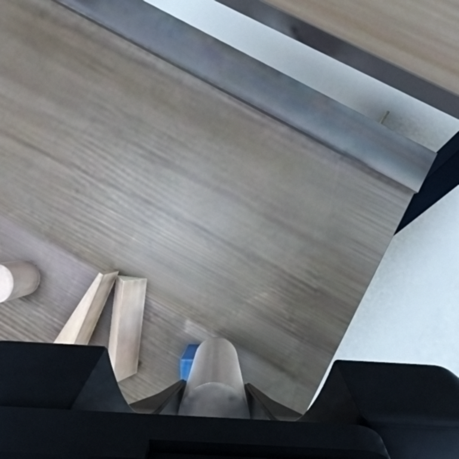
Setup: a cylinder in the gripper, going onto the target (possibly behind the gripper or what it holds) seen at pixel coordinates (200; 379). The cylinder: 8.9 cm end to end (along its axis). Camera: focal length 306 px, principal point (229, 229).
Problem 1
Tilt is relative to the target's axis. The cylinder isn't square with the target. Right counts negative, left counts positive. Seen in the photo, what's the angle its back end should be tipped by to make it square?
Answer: 2.5°
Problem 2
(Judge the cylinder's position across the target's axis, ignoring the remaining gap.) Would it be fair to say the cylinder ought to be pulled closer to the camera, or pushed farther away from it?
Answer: pushed
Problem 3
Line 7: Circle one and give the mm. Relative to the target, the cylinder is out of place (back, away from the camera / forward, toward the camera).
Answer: Forward, toward the camera, 18.8 mm
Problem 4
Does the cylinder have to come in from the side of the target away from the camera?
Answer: No
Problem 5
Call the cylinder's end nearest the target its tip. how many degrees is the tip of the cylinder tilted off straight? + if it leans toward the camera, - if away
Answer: -7.7°
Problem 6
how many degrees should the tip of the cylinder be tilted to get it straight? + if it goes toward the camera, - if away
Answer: +7.7°
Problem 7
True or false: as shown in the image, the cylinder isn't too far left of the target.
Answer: True
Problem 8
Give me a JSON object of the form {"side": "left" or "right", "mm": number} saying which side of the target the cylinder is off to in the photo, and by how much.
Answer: {"side": "right", "mm": 6.6}
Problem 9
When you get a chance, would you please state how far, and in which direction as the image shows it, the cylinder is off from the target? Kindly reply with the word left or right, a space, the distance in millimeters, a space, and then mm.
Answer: right 6.6 mm
